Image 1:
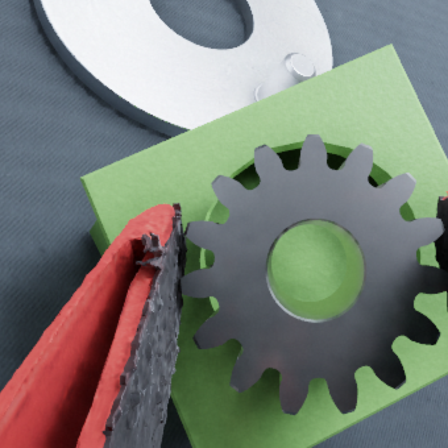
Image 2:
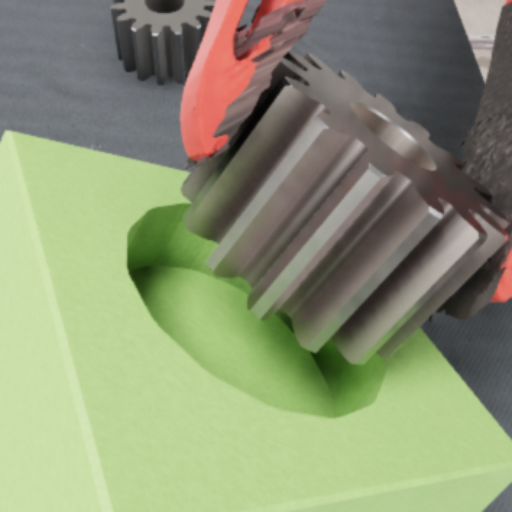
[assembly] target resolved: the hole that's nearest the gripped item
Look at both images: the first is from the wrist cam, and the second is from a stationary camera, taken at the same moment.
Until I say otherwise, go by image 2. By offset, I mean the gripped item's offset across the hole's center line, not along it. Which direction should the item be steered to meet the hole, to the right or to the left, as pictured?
It should be steered to the left.

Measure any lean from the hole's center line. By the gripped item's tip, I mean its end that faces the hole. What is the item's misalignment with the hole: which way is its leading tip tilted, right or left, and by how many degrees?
Left, 5 degrees

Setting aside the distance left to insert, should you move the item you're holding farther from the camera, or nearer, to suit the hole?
Nearer

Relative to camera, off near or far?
Far
